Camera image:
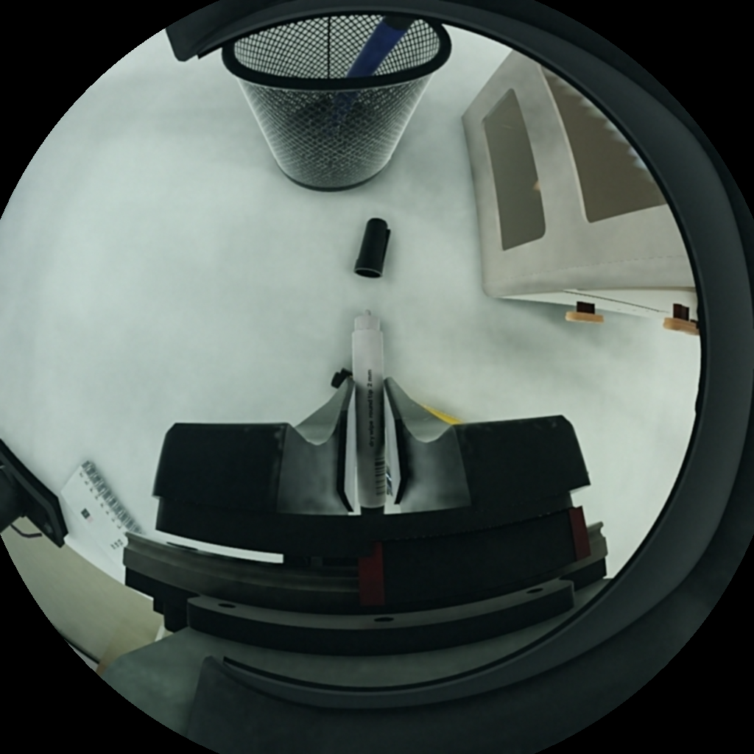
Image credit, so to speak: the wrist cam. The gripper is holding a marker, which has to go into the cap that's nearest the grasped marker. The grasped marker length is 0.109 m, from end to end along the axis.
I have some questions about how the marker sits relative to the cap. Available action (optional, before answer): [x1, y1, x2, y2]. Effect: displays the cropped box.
[290, 240, 450, 400]
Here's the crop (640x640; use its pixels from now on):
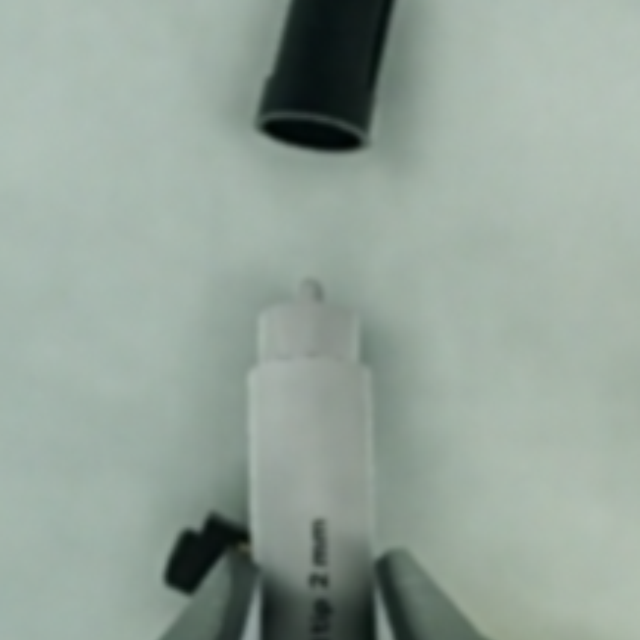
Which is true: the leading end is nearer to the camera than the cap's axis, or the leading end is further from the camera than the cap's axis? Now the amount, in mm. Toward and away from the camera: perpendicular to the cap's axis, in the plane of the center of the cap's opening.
nearer, 1.7 mm
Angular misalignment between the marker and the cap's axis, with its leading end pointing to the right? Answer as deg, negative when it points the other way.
-10
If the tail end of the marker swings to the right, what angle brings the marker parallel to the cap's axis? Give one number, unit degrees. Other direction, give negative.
-10
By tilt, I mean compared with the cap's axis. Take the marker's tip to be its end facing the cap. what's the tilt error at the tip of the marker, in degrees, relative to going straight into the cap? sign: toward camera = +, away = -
-10°
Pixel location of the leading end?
[309, 278]
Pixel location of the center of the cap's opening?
[311, 134]
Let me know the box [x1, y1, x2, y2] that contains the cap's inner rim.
[261, 116, 362, 150]
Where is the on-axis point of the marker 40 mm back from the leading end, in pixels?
[316, 579]
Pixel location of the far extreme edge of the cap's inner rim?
[309, 148]
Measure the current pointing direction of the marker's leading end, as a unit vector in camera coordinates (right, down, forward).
[-0.03, -0.99, 0.11]
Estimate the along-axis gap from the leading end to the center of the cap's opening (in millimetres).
20.6 mm
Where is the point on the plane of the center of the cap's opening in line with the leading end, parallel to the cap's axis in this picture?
[335, 134]
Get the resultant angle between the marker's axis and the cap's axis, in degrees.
14 degrees
